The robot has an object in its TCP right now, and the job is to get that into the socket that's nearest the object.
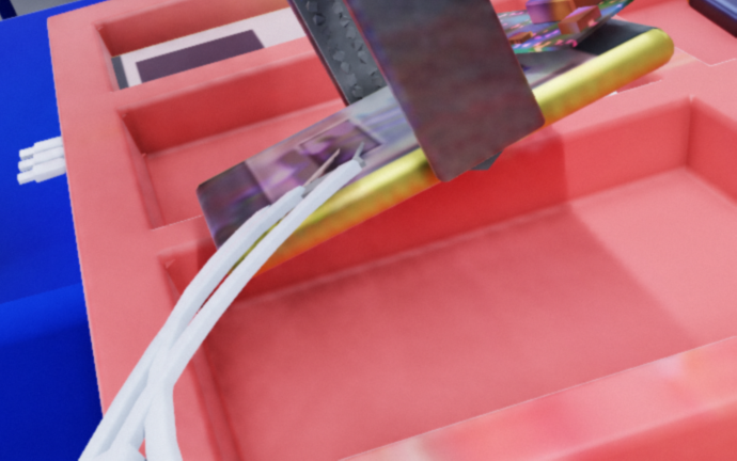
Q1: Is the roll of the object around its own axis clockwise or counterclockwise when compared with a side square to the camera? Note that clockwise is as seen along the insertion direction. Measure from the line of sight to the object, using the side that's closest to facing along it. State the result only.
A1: counterclockwise

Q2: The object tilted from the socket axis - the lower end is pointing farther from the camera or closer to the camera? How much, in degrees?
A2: 9° closer

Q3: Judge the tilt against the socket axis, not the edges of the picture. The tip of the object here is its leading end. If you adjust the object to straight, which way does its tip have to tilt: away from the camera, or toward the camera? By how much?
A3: Away from the camera, 9 degrees

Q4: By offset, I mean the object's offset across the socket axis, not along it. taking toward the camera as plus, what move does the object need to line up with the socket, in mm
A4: +12.6 mm

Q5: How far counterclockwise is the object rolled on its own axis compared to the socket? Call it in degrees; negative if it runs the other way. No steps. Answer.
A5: 0

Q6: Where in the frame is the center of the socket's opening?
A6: (505,257)

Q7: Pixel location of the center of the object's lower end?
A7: (415,148)

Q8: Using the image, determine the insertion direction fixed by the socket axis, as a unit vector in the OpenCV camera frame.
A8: [0.22, 0.86, 0.46]

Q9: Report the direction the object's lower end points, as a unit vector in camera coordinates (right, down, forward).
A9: [0.45, 0.86, 0.23]

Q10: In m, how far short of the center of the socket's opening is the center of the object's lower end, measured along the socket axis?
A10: 0.0268 m

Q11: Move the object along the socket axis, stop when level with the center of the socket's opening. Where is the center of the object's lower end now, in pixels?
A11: (426,232)

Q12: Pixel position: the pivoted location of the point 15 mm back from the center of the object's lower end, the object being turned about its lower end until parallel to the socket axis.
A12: (408,96)
